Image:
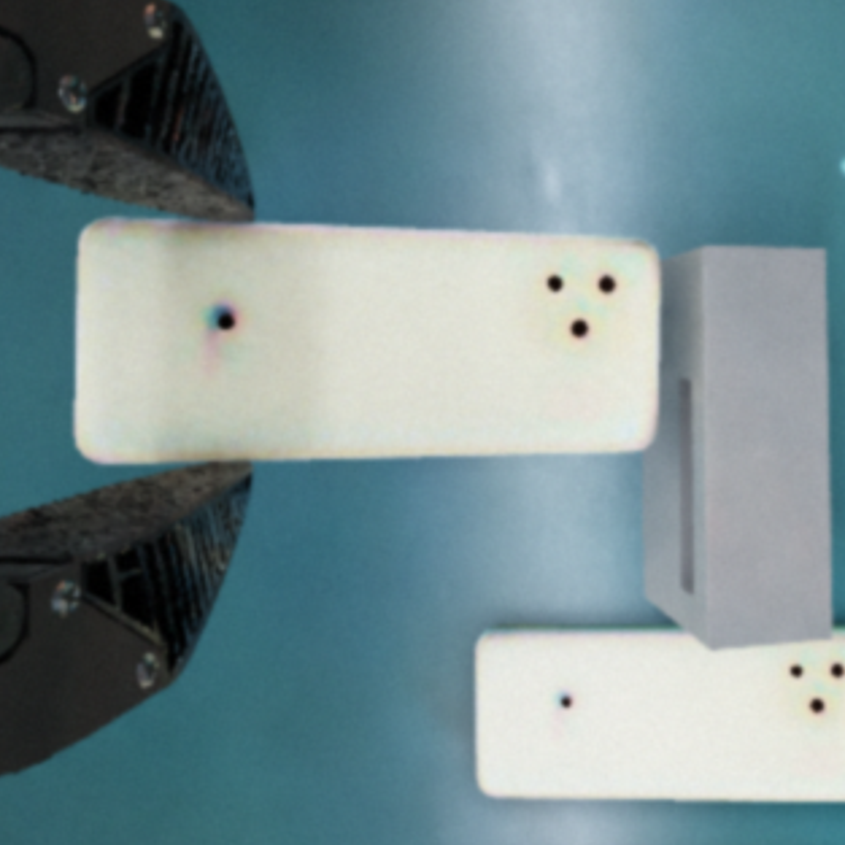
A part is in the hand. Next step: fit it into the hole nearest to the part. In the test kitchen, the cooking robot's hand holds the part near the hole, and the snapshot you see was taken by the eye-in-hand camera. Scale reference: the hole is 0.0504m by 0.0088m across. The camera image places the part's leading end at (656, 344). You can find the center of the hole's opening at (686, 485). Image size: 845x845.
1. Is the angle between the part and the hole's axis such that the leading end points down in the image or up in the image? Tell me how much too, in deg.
1 deg down
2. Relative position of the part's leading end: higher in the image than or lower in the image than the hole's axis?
higher
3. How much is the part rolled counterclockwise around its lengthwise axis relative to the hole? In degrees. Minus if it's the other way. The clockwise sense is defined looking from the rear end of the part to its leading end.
-2
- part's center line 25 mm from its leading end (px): (552, 343)
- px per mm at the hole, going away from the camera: 1.5
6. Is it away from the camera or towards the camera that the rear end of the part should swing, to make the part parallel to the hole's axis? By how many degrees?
0 deg
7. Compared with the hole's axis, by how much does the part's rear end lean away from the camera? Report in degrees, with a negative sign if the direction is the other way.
0
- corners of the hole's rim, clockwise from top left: (679, 378), (691, 379), (694, 597), (681, 588)
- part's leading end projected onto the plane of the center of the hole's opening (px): (686, 344)
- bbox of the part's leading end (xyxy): [649, 247, 662, 442]
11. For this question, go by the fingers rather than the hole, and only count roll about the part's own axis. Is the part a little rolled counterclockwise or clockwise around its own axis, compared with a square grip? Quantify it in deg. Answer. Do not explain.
1 deg clockwise
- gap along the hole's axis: 7.6 mm
